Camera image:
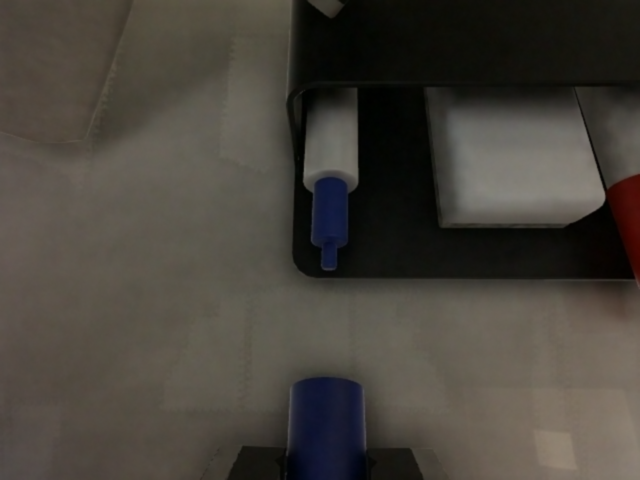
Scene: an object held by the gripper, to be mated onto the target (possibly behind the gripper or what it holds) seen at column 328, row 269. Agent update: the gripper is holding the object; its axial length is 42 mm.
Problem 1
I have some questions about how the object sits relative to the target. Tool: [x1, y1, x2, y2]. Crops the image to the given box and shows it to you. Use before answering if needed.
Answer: [180, 160, 500, 480]
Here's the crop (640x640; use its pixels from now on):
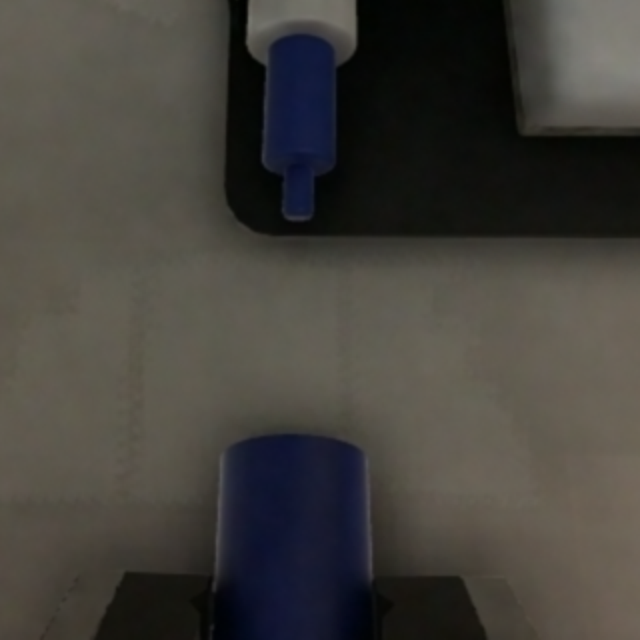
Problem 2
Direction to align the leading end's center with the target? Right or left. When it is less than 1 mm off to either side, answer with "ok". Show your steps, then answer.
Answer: Leading end at (294, 460), target at (297, 218)
Gap along the axis ≈ 32.4 mm
Pushed straight on, it lands at (295, 218)
Its miss has a component of 2.3 px left
Scale that way ≈ 6.87 px/mm
Offset = 2.3 / 6.87 = 0.3 mm
=> ok
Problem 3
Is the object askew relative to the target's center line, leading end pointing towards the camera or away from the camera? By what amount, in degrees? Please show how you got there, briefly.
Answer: If it were straight, the object would be seen about 94° from end-on
It's seen about 72° from end-on
Its tail end leans 94 - 72 = 22° towards the camera, so its leading end points away from the camera
=> 22 deg away
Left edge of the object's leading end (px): (221, 459)
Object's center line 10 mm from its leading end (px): (293, 547)
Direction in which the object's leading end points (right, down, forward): [0.02, -0.75, 0.66]
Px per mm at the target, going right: 6.9
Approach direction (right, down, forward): [0.01, -0.94, 0.34]
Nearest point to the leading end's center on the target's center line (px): (296, 460)
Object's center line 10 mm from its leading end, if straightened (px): (293, 548)
